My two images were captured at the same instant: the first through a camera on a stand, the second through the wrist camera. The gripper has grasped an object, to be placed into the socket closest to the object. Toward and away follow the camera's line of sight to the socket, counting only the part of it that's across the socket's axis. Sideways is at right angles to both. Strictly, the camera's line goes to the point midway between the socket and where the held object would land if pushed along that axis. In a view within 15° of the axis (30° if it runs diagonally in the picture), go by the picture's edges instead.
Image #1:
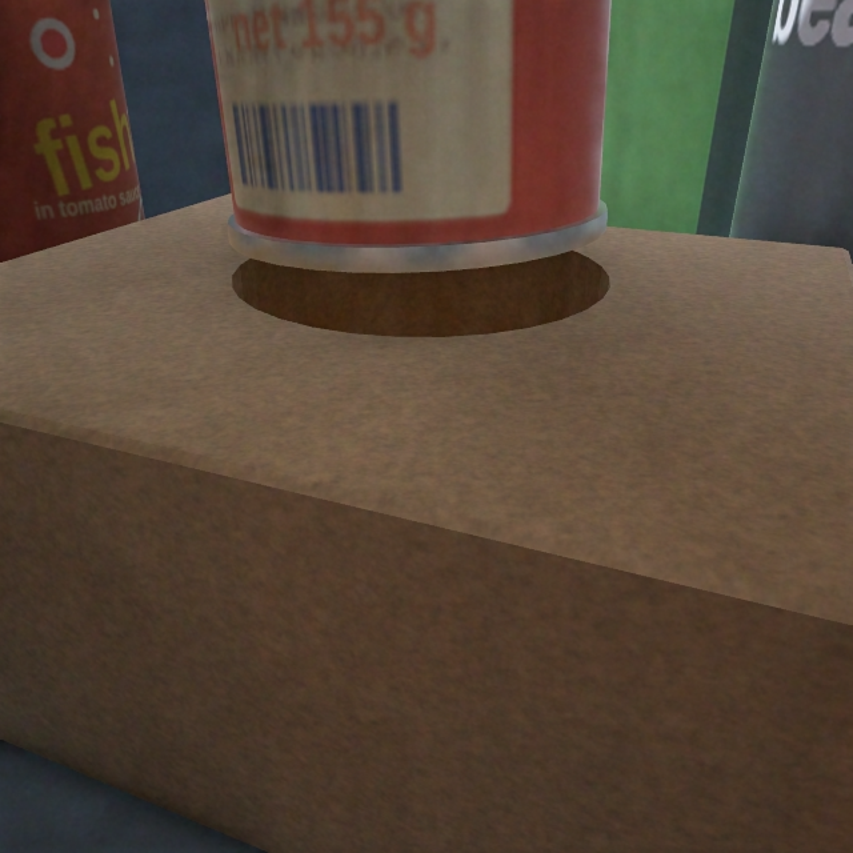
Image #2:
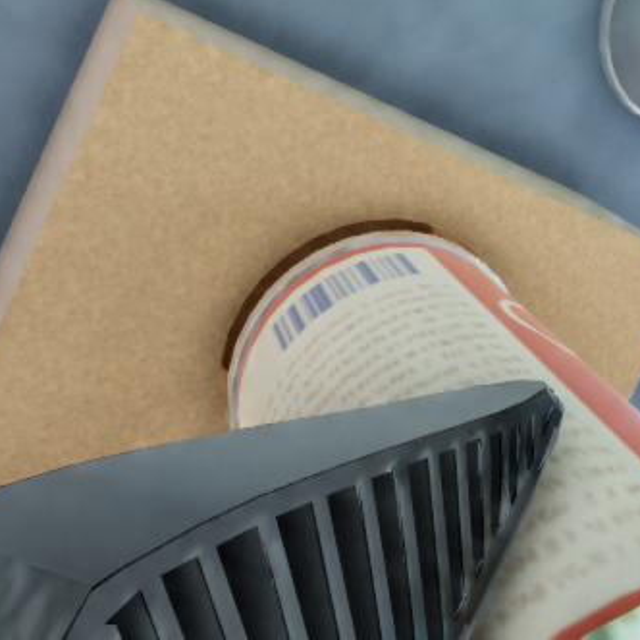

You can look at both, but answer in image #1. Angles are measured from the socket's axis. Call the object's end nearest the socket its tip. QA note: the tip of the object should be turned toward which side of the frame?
Left

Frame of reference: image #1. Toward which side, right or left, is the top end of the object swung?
left

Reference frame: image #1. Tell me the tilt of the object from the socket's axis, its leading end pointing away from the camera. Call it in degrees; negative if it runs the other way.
-2.4

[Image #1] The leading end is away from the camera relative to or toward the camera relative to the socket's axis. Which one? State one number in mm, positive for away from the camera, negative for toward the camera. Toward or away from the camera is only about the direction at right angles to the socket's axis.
0.6
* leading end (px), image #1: (417,228)
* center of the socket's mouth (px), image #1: (421,270)
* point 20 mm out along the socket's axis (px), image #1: (421,118)
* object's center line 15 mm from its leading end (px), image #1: (413,111)
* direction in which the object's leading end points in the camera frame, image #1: [0.03, 0.91, 0.42]
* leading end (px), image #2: (380,375)
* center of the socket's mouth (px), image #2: (372,361)
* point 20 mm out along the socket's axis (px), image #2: (412,423)
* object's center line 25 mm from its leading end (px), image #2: (430,454)
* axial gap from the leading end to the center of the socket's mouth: 5.8 mm
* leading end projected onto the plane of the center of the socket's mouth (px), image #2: (369,358)
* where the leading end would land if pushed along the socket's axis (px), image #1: (417,269)
